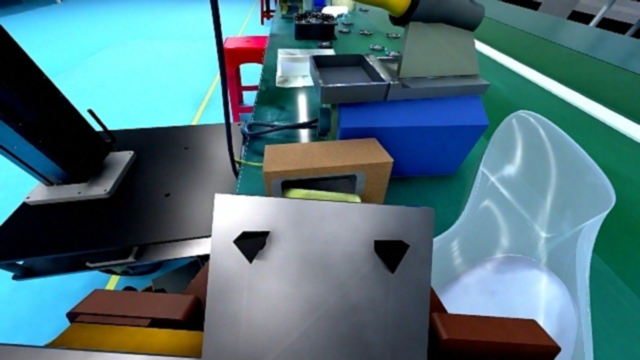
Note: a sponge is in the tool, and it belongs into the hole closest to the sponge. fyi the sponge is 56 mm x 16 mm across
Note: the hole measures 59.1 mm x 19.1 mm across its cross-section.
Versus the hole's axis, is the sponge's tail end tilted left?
Yes
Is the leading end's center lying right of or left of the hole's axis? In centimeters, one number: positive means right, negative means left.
-0.06
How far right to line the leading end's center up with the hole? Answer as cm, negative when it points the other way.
0.06
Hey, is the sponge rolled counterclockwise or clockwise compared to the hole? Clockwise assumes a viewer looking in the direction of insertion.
Clockwise
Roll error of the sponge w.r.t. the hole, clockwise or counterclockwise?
Clockwise
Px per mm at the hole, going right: 1.3
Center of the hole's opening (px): [319, 187]
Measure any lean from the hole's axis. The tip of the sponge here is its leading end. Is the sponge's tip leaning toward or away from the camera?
It's leaning away from the camera.
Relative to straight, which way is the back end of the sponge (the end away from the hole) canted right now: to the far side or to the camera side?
Camera side
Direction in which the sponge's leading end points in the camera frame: [0.07, -0.58, 0.81]
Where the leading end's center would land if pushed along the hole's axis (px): [319, 189]
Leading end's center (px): [321, 198]
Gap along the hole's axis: 1.02 cm
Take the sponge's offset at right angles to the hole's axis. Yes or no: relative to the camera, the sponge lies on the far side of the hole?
Yes
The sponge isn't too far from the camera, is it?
Yes, it is.
